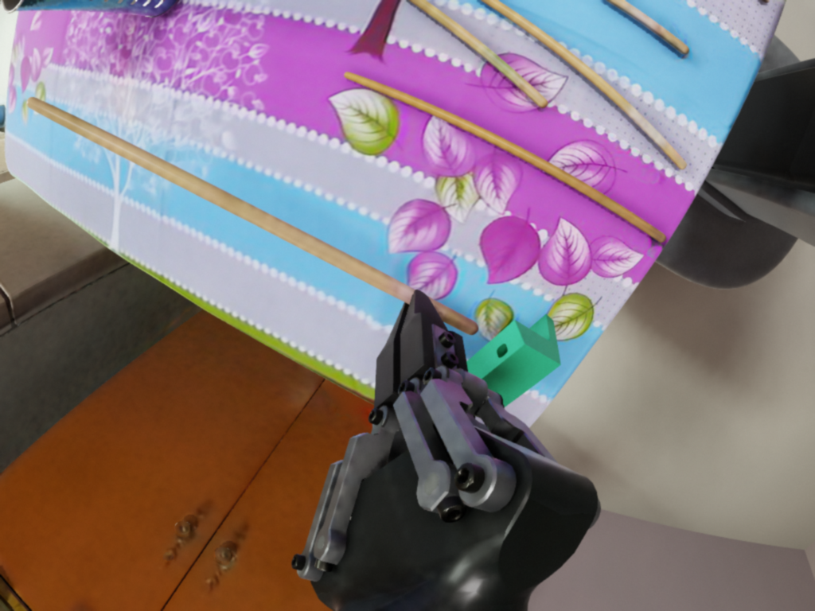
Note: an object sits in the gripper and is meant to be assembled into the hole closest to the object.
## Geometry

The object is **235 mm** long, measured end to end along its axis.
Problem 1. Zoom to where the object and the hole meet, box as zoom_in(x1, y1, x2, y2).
zoom_in(410, 260, 560, 410)
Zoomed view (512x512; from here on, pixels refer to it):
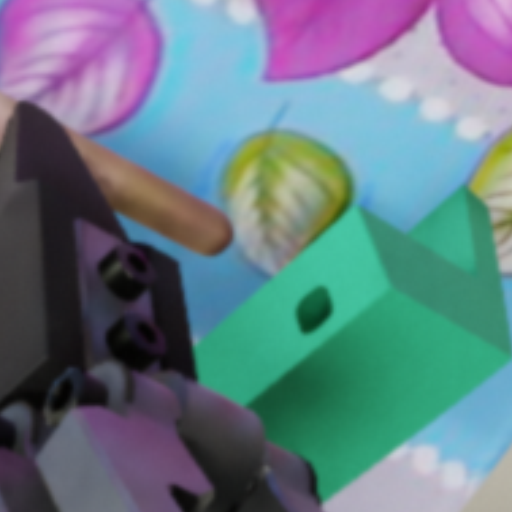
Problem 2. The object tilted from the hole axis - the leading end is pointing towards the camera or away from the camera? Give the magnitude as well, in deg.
towards, 1°
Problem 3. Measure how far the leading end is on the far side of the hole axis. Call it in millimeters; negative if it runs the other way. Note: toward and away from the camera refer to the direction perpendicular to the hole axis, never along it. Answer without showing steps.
-10
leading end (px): (225, 240)
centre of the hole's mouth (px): (313, 309)
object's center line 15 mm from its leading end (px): (149, 199)
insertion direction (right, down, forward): [0.79, 0.41, 0.46]
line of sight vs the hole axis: 48°
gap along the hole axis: 31 mm
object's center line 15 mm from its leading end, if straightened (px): (150, 199)
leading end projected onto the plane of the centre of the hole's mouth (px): (358, 312)
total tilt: 1°
